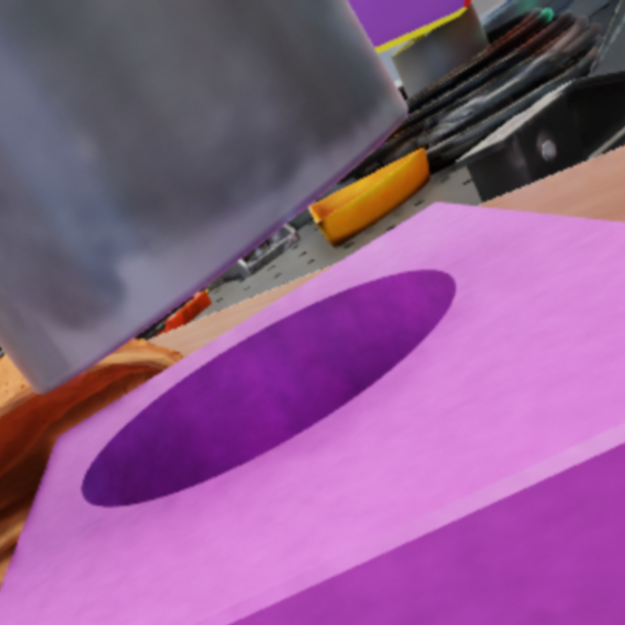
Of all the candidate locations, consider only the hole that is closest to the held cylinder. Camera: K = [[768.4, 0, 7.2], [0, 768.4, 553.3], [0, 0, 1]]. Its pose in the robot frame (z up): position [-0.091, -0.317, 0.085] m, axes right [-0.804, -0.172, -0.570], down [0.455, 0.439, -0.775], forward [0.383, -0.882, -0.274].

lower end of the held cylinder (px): (203, 267)
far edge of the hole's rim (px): (226, 350)
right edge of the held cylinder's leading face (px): (402, 115)
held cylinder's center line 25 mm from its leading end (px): (58, 53)
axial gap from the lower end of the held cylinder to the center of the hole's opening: 14.3 mm
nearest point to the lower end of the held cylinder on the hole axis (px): (181, 277)
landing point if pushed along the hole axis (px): (269, 383)
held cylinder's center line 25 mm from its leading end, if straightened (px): (71, 36)
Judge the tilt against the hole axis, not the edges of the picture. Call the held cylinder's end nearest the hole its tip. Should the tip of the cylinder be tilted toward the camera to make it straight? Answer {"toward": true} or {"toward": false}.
{"toward": false}
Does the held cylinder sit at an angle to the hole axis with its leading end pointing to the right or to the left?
right
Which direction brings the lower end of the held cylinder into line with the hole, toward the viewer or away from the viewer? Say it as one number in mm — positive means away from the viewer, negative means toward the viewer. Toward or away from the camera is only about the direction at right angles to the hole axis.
3.3
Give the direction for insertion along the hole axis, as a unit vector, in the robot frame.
[0.00, 0.00, -1.00]
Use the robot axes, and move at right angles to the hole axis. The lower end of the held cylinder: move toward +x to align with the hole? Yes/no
yes
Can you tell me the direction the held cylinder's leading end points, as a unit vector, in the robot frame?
[-0.07, 0.06, -1.00]
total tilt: 5 degrees
